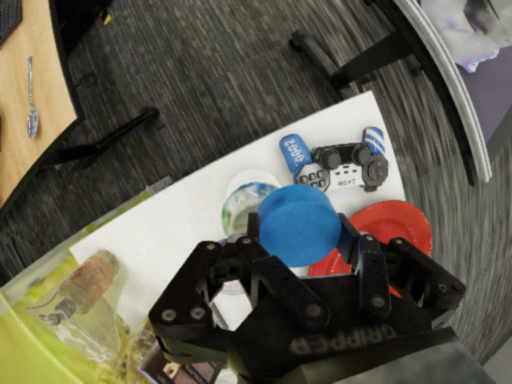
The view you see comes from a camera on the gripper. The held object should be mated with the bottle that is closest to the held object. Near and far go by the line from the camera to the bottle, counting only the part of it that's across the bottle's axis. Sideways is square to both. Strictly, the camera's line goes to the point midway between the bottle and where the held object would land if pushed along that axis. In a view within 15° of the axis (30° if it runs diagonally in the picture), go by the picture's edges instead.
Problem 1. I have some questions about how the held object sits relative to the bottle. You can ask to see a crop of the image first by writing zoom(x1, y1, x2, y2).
zoom(160, 100, 340, 280)
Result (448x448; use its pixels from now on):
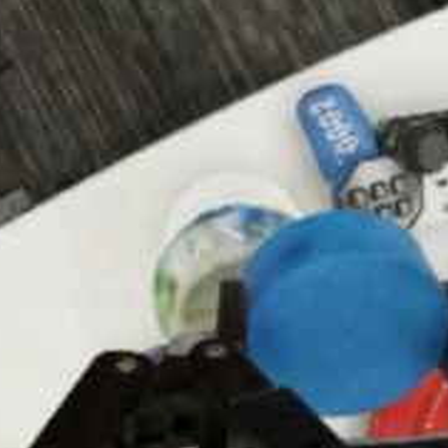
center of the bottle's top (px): (250, 331)
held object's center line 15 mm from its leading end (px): (344, 329)
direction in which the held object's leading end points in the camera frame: [-0.02, -0.49, 0.87]
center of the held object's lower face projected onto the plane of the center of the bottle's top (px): (326, 281)
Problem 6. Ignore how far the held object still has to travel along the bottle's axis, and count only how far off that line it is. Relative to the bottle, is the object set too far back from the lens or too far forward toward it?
Too far forward toward the lens, 7.4 mm.
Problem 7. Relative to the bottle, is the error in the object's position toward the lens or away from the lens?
Toward the lens
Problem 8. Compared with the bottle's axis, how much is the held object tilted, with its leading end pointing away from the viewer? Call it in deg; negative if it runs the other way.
-15
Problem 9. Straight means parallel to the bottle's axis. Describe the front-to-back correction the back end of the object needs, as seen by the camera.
Leaning toward the camera
